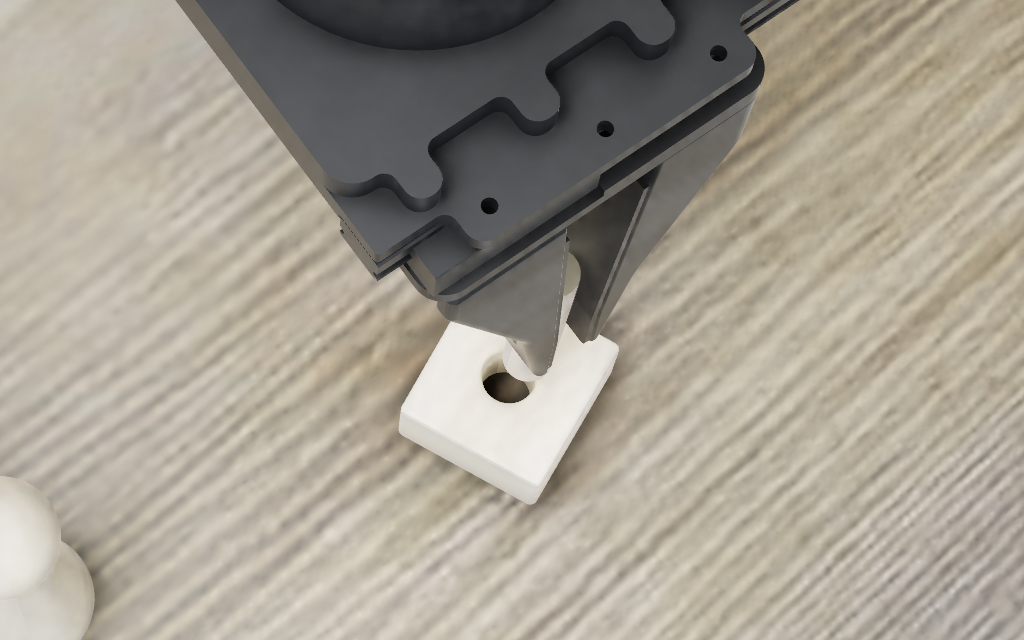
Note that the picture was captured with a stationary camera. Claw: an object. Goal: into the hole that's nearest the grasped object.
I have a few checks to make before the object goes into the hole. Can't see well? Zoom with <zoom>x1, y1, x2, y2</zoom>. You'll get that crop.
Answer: <zoom>450, 300, 590, 440</zoom>
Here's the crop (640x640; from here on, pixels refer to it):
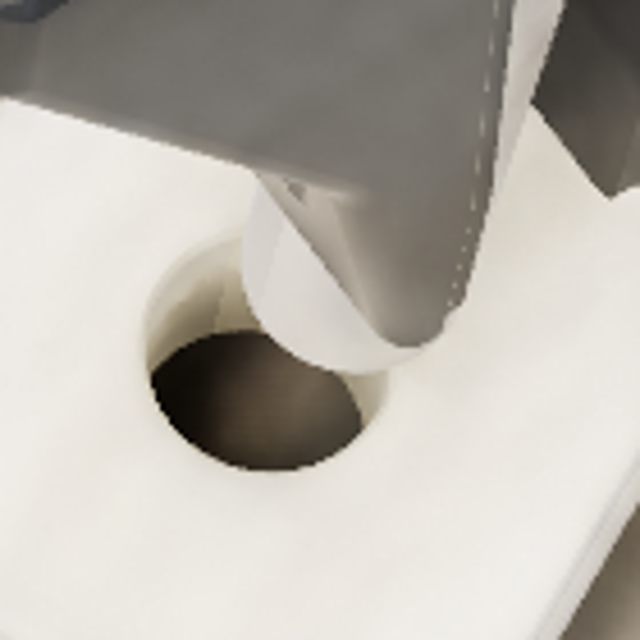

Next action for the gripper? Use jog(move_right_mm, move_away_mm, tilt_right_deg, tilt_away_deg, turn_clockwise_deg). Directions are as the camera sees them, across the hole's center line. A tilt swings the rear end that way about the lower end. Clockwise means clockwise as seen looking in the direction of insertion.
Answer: jog(-2.4, -1.5, 0, -1, 0)

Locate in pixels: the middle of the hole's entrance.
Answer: (270, 347)

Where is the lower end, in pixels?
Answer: (354, 266)

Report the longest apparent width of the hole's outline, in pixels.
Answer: 252

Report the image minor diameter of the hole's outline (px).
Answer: 241

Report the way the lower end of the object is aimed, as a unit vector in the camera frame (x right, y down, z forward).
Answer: [-0.07, 0.30, 0.95]

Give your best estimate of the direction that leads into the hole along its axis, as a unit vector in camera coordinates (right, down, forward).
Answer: [-0.07, 0.28, 0.96]

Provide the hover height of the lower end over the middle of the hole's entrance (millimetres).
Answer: 8.5

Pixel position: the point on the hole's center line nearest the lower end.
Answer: (284, 287)
